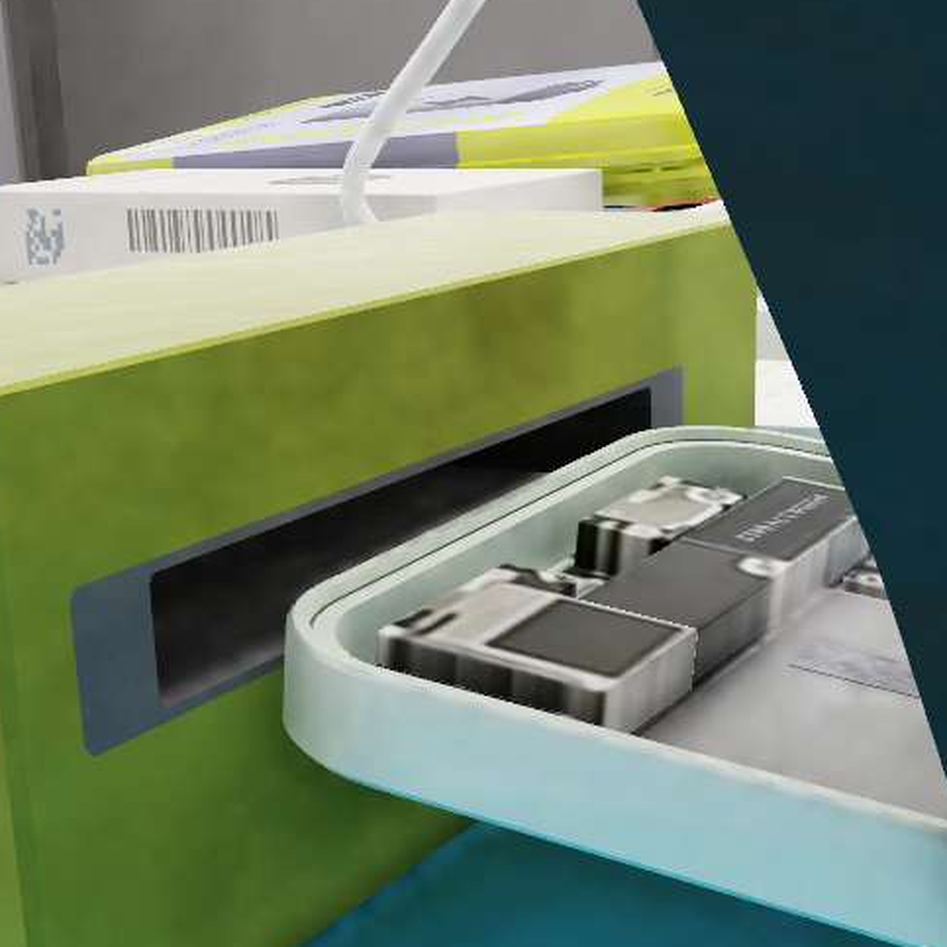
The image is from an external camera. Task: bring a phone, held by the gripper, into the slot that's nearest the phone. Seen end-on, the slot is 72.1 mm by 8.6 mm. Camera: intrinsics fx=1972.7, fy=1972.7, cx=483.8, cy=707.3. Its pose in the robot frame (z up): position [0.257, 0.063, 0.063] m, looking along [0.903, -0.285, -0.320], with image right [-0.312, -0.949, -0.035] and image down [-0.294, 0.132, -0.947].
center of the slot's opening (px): [452, 517]
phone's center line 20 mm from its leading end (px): [730, 602]
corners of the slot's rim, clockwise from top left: [148, 575], [651, 385], [651, 479], [160, 711]
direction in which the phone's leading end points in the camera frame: [-0.88, -0.24, 0.42]
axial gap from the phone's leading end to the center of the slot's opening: 2.2 mm
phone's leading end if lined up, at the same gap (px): [478, 519]
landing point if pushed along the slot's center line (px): [460, 542]
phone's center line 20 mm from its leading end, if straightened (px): [731, 569]

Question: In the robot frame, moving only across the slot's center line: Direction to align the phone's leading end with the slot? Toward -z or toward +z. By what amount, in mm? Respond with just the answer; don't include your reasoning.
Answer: 2.2 mm +z

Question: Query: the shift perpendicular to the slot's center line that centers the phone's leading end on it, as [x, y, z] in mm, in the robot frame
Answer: [-0.7, 0.7, 2.2]

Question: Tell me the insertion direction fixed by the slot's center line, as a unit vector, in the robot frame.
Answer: [0.74, 0.68, 0.00]

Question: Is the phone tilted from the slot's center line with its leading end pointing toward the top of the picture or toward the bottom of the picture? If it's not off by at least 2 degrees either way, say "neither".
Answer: up

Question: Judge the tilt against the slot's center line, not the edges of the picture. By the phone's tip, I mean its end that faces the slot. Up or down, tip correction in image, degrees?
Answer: Down 7°

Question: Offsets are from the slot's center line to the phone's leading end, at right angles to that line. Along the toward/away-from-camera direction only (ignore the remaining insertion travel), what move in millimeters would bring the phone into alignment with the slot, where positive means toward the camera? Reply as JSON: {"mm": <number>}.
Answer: {"mm": 1.5}

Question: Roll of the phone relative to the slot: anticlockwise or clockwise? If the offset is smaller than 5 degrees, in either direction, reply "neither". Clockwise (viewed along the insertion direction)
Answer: neither

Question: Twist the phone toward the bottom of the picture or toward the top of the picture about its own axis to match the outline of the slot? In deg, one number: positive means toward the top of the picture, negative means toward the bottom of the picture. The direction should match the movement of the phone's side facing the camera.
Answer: 1

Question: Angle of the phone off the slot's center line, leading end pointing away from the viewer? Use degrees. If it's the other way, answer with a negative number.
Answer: -3

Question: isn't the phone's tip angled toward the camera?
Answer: yes
